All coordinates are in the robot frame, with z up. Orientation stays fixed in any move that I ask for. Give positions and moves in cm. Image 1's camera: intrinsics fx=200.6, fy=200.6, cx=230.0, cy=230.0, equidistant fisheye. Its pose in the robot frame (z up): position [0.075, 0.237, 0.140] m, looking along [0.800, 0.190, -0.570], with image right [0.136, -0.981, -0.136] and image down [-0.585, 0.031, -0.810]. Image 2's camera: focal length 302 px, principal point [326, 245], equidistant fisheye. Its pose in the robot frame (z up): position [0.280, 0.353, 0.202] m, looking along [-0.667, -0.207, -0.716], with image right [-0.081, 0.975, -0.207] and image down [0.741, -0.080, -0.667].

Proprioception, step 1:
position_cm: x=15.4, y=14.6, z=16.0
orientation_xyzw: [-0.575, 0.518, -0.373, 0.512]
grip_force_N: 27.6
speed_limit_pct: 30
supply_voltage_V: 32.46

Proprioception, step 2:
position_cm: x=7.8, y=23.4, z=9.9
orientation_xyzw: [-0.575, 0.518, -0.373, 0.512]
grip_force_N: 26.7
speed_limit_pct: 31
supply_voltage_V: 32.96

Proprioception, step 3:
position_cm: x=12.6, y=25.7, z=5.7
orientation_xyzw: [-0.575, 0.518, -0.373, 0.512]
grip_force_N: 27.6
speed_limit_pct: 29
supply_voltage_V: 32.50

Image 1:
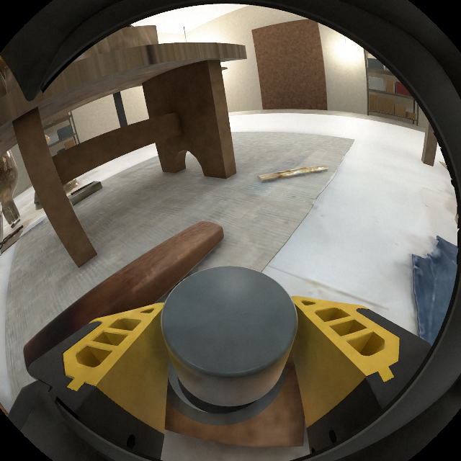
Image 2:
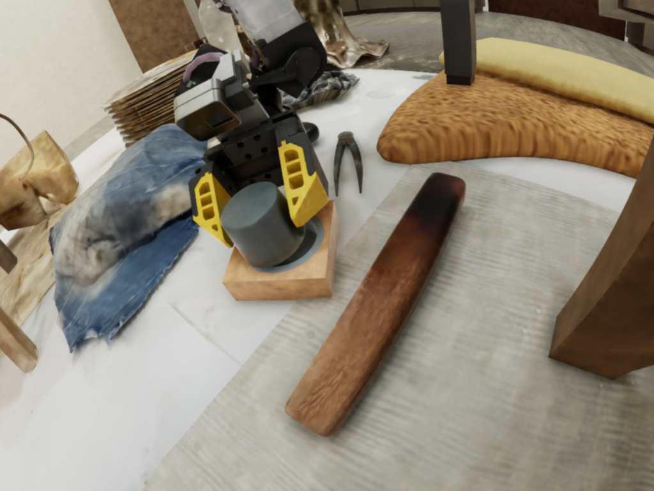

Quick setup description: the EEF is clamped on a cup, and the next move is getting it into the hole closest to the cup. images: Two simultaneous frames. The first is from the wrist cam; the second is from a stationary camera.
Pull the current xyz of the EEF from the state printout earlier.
x=12.6, y=25.7, z=5.7
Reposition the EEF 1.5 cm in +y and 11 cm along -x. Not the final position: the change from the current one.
x=-11.0, y=1.5, z=0.0
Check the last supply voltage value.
32.50 V
